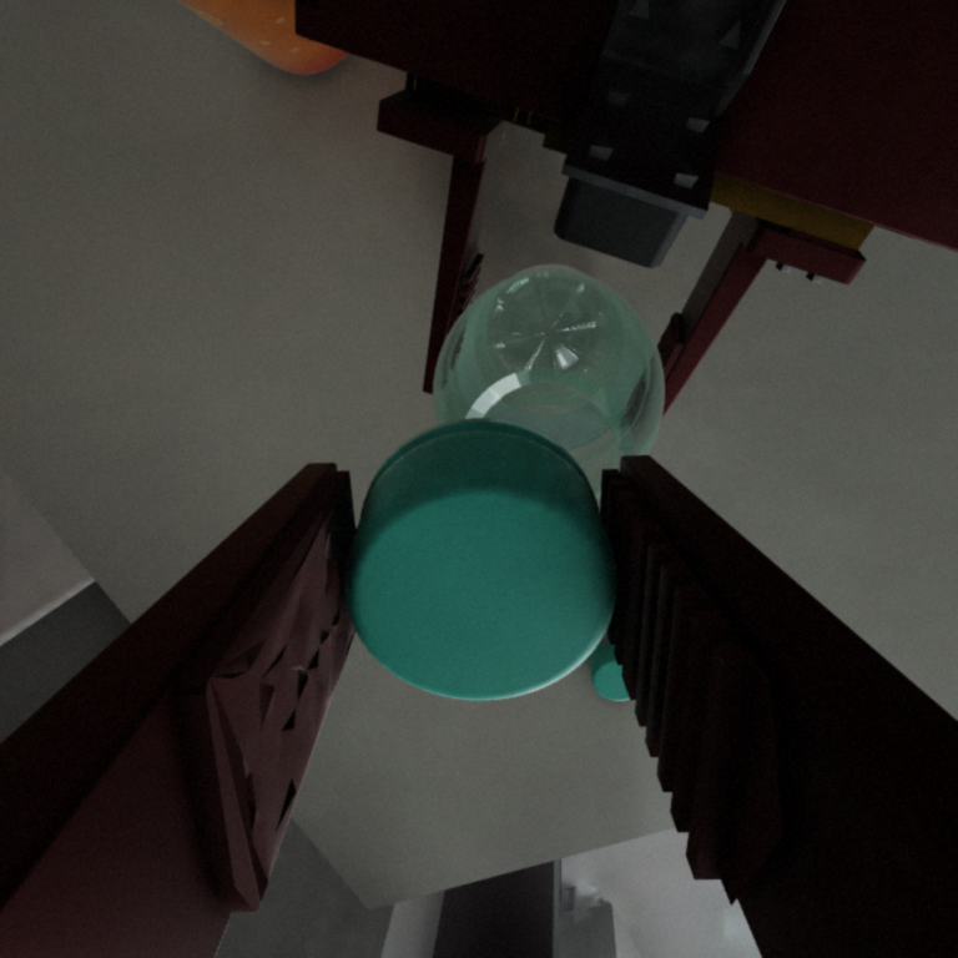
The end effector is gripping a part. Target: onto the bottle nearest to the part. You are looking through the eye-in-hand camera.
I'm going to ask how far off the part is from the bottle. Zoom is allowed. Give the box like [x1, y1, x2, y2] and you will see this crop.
[190, 280, 630, 720]
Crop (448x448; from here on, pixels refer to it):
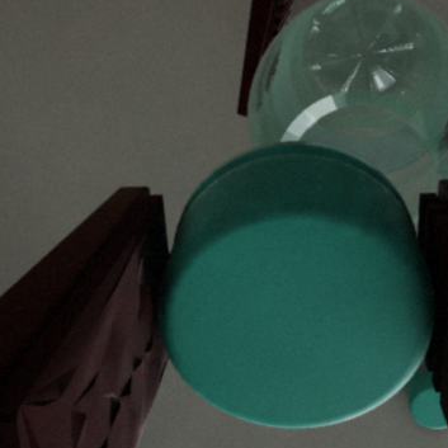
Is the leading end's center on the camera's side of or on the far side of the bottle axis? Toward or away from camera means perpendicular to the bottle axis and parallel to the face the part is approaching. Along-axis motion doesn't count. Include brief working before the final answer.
Leading end at (295, 253), bottle at (360, 179)
Gap along the axis ≈ 32.2 mm
Pushed straight on, it lands at (315, 179)
Its miss has a component of 6.0 px away from the camera
Scale that way ≈ 4.99 px/mm
Offset = 6.0 / 4.99 = 1.2 mm
Answer: Far side
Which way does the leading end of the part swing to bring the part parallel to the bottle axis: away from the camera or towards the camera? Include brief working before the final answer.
If it were straight, the part would be seen about 27° from end-on
It's seen about 30° from end-on
Its rear end leans 30 - 27 = 3° away from the camera, so its leading end points towards the camera
Answer: Away
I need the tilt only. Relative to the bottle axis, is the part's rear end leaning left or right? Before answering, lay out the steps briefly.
Leading end at (295, 253)
10 mm back along its center line: (296, 294)
If it were straight, that would be at (286, 289)
The difference has a component of 10.6 px right
At about 8.04 px/mm, that's 10.6 / 8.04 = 1.3 mm
Its rear end leans asin(1.3 / 10) = 7° that way, so its leading end points left
Answer: Right
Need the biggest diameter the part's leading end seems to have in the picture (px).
238 px
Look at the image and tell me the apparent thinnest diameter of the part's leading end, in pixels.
206 px
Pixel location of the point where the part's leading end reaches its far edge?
(283, 347)
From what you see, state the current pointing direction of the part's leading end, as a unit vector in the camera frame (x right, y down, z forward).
[-0.01, -0.43, 0.90]
